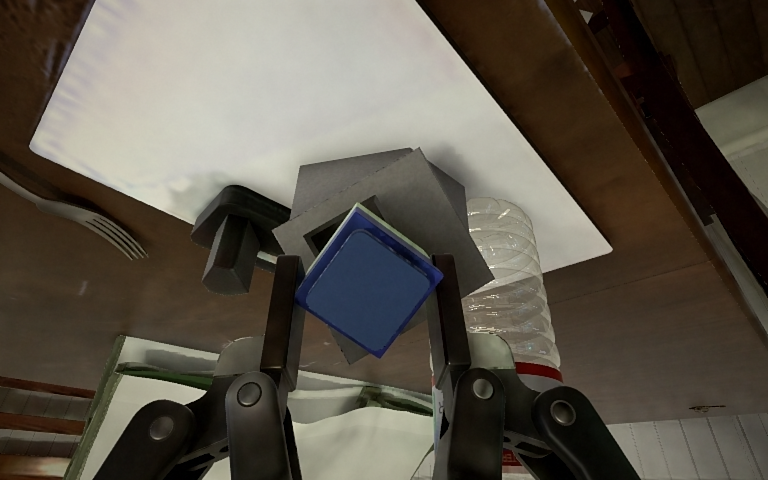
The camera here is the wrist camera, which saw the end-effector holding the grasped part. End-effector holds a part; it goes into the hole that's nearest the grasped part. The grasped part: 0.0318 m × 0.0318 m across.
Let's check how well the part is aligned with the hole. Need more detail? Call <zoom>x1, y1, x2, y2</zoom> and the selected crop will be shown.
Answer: <zoom>230, 150, 500, 420</zoom>
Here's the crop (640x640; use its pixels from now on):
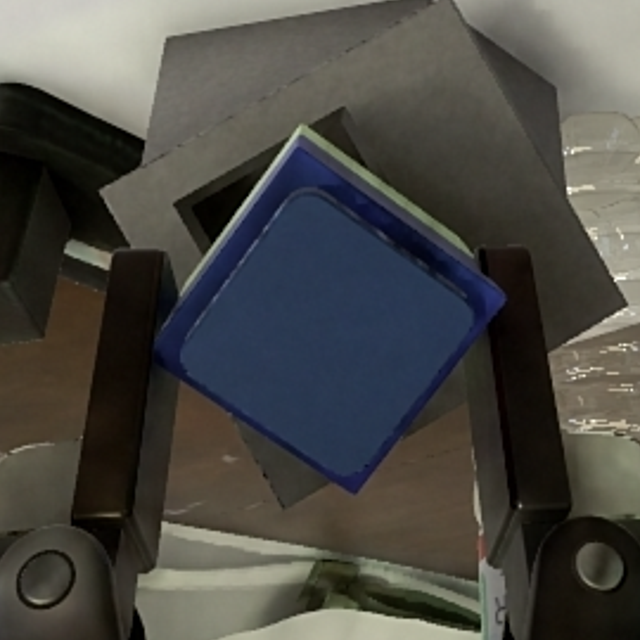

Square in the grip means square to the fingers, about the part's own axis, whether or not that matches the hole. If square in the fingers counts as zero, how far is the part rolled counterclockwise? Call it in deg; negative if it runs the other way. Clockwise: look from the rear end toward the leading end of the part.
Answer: -36

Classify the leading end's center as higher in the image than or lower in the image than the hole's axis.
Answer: Lower

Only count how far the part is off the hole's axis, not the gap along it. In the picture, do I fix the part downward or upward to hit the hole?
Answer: Fix it upward in the picture.

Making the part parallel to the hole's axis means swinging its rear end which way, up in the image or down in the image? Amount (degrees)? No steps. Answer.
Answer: 11° up

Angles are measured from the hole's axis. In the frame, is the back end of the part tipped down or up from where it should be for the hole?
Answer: down

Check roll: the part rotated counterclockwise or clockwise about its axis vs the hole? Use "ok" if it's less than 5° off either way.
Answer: Counterclockwise

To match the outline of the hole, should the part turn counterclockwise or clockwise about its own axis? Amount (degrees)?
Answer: 24° clockwise

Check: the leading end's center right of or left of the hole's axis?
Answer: Right

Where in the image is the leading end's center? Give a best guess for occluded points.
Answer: (324,259)

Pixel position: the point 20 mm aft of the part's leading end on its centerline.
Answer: (325,290)

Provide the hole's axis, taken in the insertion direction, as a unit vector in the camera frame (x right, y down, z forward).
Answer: [-0.05, 0.02, 1.00]

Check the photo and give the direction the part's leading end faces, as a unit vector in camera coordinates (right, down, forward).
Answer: [-0.05, -0.17, 0.98]

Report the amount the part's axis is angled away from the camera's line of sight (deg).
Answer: 12

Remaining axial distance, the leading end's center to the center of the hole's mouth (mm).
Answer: Hard to tell when looking along the axis: about 1 to 17 mm. A look from the side would settle it.

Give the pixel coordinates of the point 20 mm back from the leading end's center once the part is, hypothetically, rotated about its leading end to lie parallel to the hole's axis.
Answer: (325,264)

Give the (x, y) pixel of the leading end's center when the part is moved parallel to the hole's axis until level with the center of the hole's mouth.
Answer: (323,258)
